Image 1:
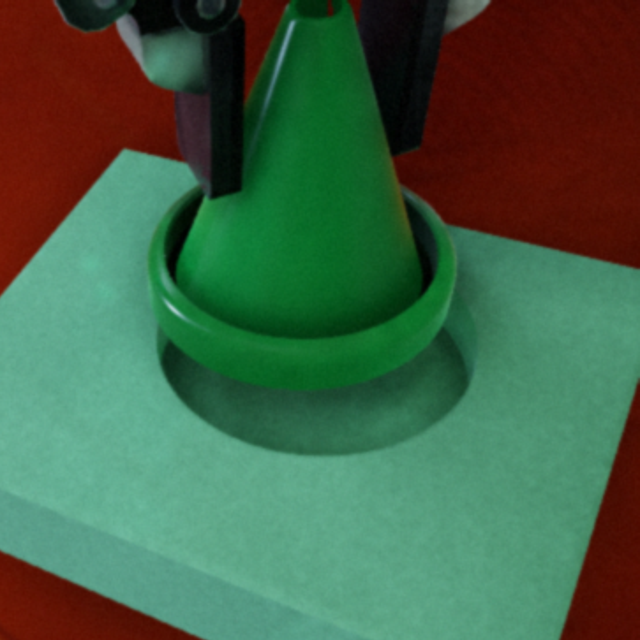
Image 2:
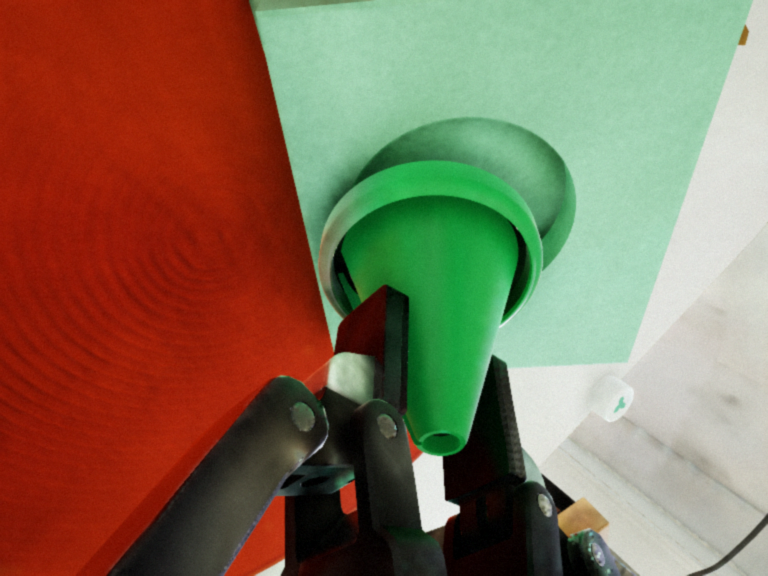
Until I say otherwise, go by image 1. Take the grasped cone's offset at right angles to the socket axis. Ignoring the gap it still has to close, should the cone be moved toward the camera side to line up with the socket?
Yes

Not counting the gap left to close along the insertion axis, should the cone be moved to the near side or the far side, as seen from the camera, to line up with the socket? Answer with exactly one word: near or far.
near

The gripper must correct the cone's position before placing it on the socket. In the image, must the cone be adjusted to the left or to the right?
To the right

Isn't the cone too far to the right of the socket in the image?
No
